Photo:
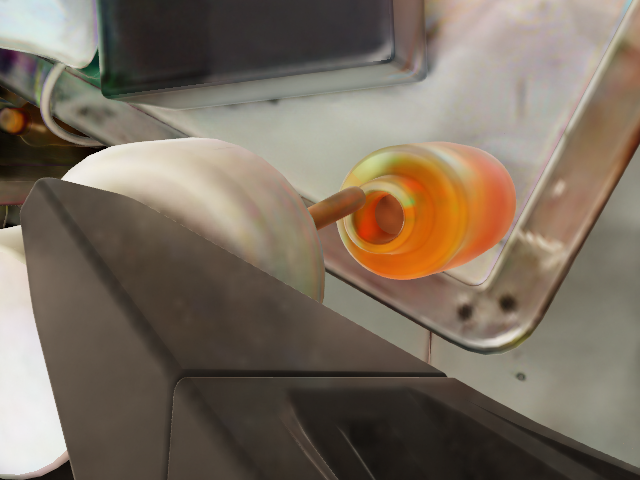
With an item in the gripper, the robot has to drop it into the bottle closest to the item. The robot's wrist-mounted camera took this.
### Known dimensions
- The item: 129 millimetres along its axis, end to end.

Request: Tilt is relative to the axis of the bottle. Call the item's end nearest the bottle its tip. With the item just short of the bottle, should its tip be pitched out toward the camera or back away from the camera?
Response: Out toward the camera
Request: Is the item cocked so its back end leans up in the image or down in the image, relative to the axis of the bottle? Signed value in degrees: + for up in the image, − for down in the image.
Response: -5
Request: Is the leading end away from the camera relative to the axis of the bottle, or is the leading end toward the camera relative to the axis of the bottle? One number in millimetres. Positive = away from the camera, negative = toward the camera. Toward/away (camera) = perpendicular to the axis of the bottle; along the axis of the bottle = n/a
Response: 4.2
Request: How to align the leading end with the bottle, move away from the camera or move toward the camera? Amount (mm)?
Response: toward, 4.2 mm
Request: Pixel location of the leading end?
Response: (354, 198)
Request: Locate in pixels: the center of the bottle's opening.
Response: (377, 217)
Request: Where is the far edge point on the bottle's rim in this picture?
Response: (352, 220)
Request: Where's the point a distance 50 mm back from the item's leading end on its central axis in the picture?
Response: (288, 226)
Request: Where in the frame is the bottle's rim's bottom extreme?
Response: (381, 243)
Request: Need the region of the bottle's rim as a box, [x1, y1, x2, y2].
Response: [352, 190, 403, 243]
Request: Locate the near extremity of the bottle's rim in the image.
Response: (403, 213)
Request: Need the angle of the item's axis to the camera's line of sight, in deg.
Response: 17°
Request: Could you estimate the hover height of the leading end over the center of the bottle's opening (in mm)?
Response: 4.3 mm
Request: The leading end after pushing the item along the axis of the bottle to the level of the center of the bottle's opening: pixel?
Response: (360, 197)
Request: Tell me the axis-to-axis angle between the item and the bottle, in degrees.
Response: 7°
